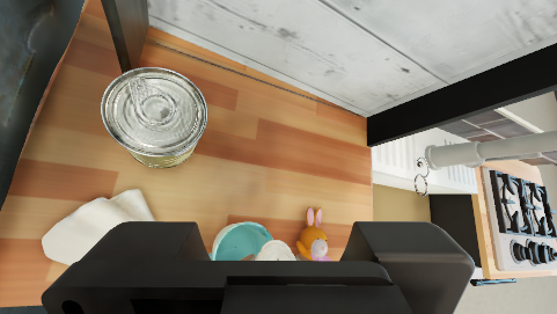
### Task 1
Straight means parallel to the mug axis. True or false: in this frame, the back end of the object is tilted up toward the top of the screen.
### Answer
True

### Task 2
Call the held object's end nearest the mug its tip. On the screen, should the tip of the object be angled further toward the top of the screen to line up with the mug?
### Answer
Yes

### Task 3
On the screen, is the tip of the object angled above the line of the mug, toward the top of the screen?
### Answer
No

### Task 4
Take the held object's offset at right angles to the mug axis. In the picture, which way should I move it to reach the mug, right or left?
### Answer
left

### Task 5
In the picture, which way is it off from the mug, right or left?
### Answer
right

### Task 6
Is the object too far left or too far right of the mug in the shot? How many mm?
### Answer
Right, 21.8 mm

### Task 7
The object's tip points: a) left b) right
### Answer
b

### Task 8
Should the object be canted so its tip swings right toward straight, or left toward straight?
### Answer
Left

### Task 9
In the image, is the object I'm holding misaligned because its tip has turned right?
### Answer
Yes
